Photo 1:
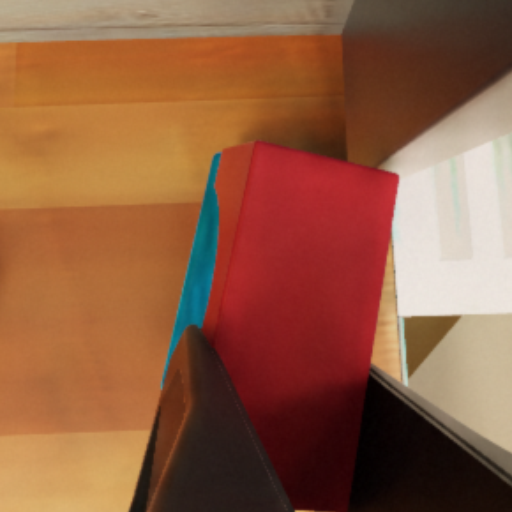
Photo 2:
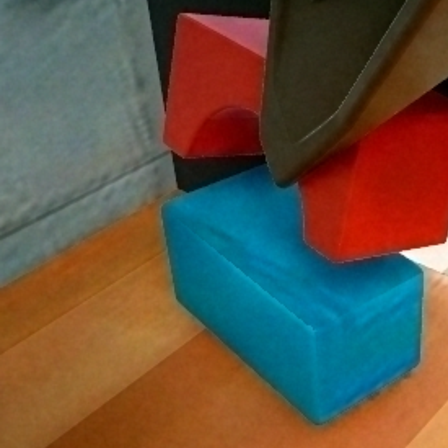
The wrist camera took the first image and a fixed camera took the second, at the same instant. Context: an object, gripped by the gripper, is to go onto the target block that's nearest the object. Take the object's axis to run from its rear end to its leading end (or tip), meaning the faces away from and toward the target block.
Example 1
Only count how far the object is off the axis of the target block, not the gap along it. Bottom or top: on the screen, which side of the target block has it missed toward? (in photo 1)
bottom
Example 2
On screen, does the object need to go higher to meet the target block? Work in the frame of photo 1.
Yes
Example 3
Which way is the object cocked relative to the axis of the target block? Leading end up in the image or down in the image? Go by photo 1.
up
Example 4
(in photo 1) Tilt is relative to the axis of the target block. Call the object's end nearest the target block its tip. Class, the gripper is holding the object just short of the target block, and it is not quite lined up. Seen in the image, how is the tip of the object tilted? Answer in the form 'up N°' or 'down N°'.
up 1.8°
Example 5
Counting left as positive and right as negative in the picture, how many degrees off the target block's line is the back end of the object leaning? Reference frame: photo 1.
-17.2°
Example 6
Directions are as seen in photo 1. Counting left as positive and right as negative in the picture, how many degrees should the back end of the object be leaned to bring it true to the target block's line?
17.2°
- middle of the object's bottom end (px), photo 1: [257, 295]
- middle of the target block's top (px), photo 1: [247, 281]
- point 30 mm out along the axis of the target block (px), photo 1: [240, 302]
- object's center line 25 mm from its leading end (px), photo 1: [293, 320]
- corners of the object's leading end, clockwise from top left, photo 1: [222, 147], [342, 175], [293, 451], [157, 436]
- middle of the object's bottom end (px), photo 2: [300, 193]
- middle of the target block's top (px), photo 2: [288, 233]
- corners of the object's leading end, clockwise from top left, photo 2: [160, 143], [274, 138], [447, 245], [334, 266]
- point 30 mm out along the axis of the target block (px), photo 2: [279, 109]
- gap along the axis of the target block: 9.7 mm
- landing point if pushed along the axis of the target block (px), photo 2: [302, 230]
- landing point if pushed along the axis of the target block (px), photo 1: [258, 289]
